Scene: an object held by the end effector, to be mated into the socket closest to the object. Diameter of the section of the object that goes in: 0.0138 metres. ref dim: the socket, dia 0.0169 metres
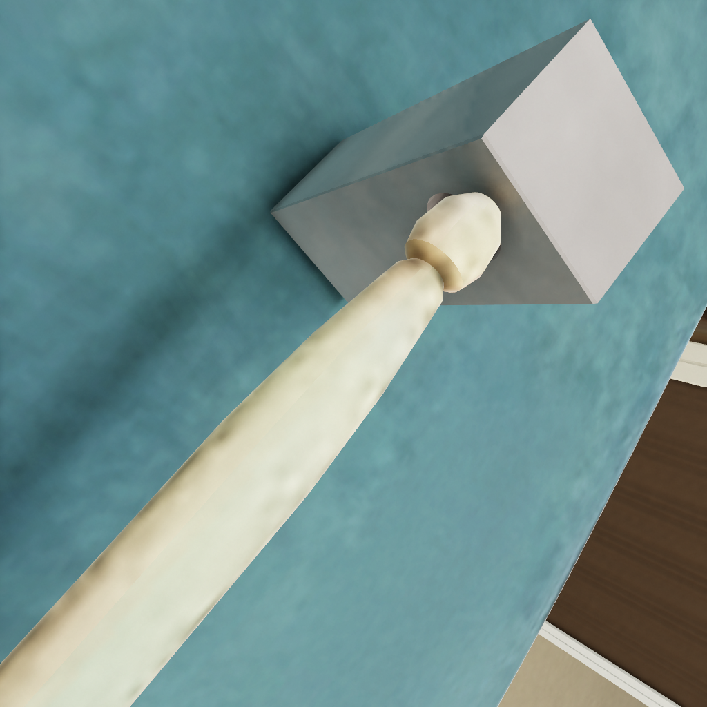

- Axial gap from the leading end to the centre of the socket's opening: 1.1 mm
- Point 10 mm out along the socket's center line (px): (431, 264)
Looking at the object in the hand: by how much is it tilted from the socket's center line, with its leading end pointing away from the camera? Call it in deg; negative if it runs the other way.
1
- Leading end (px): (489, 202)
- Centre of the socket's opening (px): (462, 228)
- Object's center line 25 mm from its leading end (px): (399, 304)
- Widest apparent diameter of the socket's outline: 90 px
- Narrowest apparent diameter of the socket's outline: 47 px
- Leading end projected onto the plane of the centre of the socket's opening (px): (493, 197)
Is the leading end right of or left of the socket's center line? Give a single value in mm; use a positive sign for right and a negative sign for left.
0.4
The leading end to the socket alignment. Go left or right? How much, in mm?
0.4 mm left
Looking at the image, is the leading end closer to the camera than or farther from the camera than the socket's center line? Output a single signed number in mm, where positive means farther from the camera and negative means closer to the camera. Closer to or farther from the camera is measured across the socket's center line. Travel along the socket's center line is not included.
-13.9
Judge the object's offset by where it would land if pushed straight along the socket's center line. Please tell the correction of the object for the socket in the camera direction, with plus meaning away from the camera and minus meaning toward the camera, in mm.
+13.9 mm
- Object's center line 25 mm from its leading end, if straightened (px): (398, 305)
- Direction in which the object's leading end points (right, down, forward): [0.63, -0.72, 0.30]
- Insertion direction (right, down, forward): [0.63, -0.72, 0.29]
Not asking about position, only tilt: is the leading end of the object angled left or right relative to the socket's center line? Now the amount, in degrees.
0 degrees
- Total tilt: 1 degree
